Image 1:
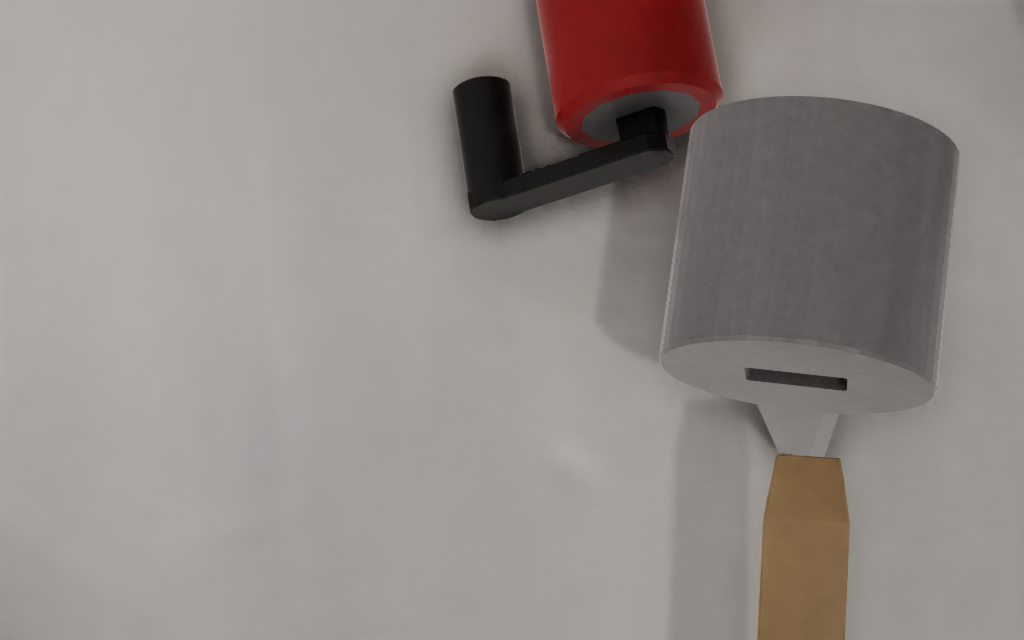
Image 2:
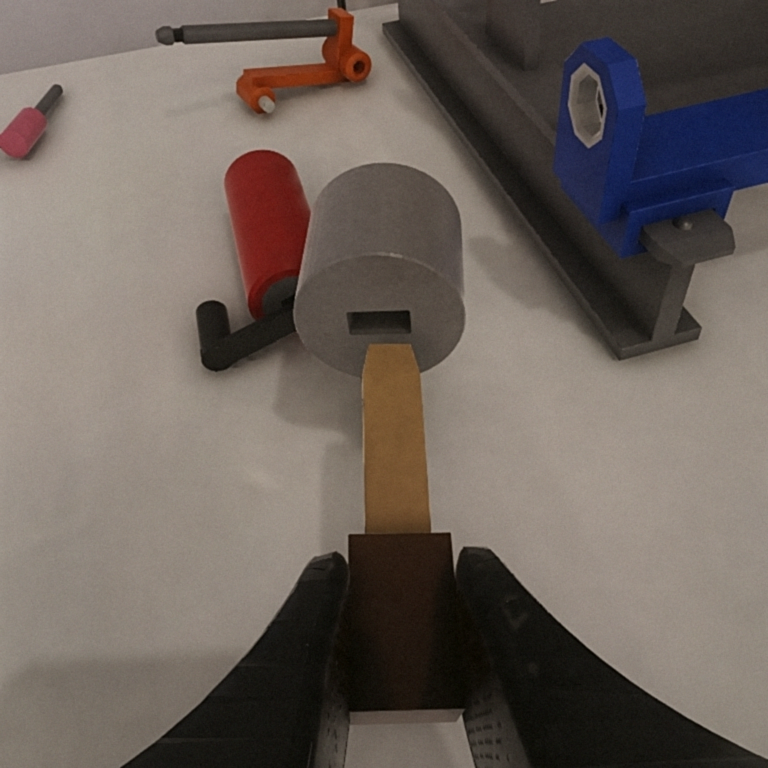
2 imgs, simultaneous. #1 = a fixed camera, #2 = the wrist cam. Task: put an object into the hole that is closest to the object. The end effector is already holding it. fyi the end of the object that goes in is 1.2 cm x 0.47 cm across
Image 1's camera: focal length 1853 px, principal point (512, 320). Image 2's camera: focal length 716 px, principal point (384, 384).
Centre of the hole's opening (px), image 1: (795, 379)
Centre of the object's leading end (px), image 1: (808, 456)
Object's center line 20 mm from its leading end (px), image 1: (801, 599)
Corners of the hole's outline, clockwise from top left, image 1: (744, 367), (847, 378), (846, 391), (746, 380)
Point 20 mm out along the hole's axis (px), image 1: (779, 514)
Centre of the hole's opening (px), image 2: (379, 323)
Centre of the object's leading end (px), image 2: (389, 345)
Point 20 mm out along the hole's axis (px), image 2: (374, 387)
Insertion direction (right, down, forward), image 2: [0.04, -0.75, 0.67]
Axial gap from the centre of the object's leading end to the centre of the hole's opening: 1.2 cm
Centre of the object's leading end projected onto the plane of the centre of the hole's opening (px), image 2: (391, 308)
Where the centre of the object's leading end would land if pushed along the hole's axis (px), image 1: (817, 373)
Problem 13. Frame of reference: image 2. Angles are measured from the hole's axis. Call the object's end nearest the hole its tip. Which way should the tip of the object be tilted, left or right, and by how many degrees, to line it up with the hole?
Right, 4 degrees
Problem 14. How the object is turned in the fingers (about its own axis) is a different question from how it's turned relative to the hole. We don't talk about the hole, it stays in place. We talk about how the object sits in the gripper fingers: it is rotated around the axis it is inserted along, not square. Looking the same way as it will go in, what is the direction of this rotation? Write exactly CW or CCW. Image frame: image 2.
CW
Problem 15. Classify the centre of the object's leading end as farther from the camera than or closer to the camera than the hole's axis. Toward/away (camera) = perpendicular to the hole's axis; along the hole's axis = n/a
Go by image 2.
Closer
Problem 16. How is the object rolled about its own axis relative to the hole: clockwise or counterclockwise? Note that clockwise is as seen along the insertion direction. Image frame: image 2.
Clockwise
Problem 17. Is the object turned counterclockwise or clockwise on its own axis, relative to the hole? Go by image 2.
Clockwise
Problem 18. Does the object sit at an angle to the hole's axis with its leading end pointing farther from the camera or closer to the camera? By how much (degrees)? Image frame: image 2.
Closer, 7 deg
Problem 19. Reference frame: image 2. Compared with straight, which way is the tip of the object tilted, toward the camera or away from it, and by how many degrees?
Toward the camera, 7°
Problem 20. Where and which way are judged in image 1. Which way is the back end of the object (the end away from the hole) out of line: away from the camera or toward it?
Away from the camera
